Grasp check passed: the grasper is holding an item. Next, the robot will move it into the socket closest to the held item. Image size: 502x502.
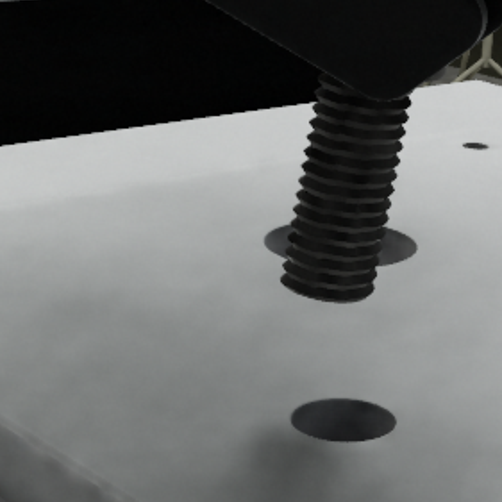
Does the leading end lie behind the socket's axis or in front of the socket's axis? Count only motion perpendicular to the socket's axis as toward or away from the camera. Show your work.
Leading end at (326, 288), socket at (343, 418)
Gap along the axis ≈ 10.0 mm
Pushed straight in, it lands at (321, 393)
Its miss has a component of 24.1 px away from the viewer
Scale that way ≈ 4.58 px/mm
Offset = 24.1 / 4.58 = 5.3 mm
Final answer: Behind

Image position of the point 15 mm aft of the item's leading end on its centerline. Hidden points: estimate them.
(358, 122)

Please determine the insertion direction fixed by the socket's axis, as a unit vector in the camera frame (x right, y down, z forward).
[-0.08, 0.95, 0.31]

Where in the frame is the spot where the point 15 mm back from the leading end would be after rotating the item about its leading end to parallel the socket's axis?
(334, 120)
